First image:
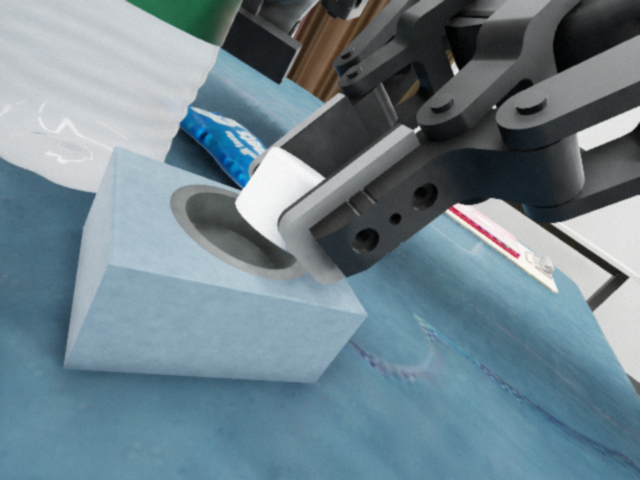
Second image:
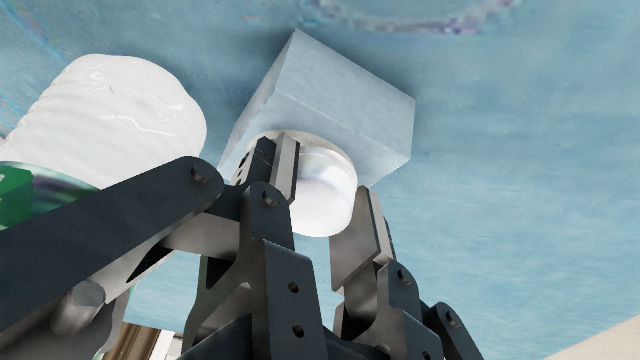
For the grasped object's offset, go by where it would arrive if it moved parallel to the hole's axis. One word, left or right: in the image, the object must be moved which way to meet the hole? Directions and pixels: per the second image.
left
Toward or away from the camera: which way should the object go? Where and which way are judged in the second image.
Away from the camera
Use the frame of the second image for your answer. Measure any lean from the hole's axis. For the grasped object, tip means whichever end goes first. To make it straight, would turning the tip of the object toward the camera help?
Yes
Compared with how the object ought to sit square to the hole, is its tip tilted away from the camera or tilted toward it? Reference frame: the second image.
Away from the camera
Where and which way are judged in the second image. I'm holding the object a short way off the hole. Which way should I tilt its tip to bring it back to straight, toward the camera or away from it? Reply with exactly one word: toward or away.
toward
